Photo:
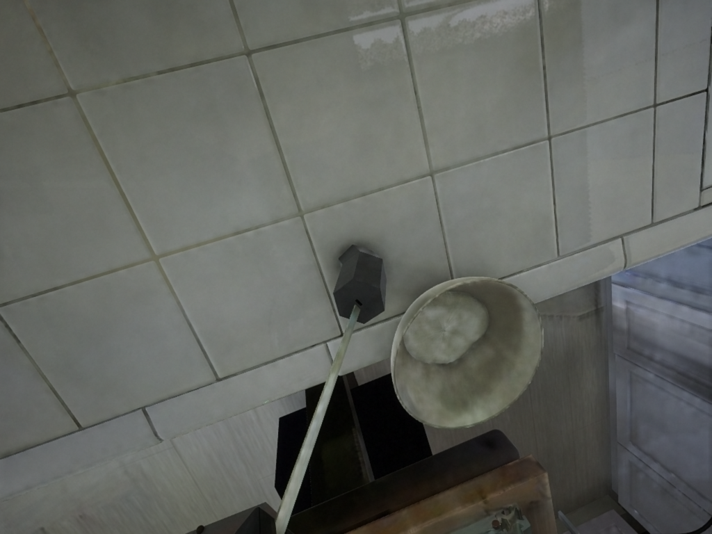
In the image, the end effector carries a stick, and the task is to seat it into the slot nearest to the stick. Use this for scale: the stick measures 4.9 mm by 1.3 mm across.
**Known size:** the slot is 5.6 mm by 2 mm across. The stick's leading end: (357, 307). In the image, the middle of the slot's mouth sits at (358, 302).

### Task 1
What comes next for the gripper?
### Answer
Swing the stick's rear end 5 deg right and 2 deg closer to the camera, pivoting on its leading end. Roll it 2 deg counterclockwise, as seen from its rear end. Move the stick 1.8 mm closer to the camera. Then push it straight in.
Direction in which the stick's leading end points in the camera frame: [0.21, -0.48, 0.85]
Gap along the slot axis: 3.3 mm
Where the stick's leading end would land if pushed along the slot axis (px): (357, 304)
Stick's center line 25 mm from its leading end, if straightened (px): (352, 332)
